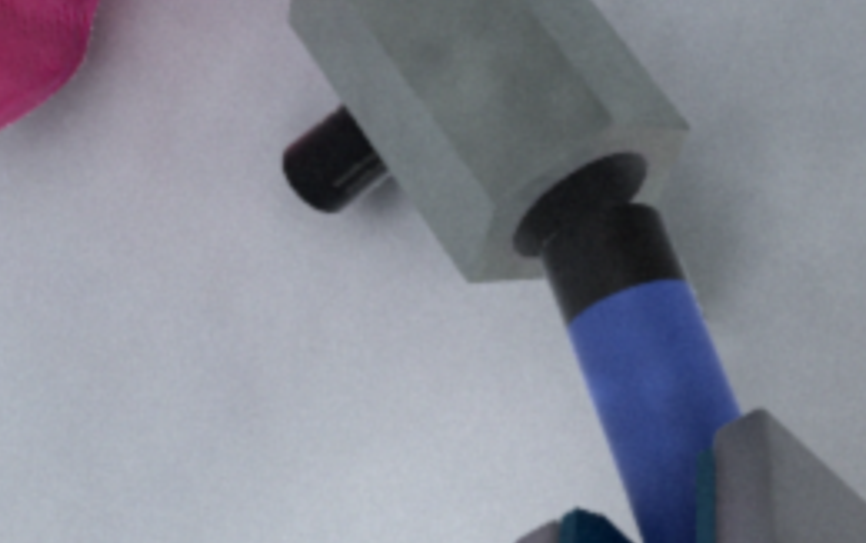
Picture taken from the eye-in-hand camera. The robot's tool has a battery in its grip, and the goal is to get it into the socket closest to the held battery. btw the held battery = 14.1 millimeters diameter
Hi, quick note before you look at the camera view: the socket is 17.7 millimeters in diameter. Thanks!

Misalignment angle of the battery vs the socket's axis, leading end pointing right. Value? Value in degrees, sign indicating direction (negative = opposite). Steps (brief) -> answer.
Leading end at [595, 223]
20 mm back along its center line: [659, 389]
If it were straight, that would be at [700, 366]
The difference has a component of 46.6 px left
At about 9.65 px/mm, that's 46.6 / 9.65 = 4.8 mm
Its tail end leans asin(4.8 / 20) = 14° that way, so its leading end points right
Answer: 14
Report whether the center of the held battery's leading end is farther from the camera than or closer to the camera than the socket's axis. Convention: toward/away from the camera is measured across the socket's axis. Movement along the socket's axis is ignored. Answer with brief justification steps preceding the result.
Leading end at [595, 223], socket at [581, 205]
Gap along the axis ≈ 3.8 mm
Pushed straight in, it lands at [576, 197]
Its miss has a component of 10.2 px closer to the camera
Scale that way ≈ 3.6 px/mm
Offset = 10.2 / 3.6 = 2.8 mm
Answer: closer
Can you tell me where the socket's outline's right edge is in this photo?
[646, 159]
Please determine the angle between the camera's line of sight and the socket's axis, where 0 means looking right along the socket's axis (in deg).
67
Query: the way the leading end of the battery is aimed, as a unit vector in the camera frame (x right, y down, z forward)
[-0.38, -0.86, 0.33]
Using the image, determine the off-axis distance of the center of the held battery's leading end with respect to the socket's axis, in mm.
2.8
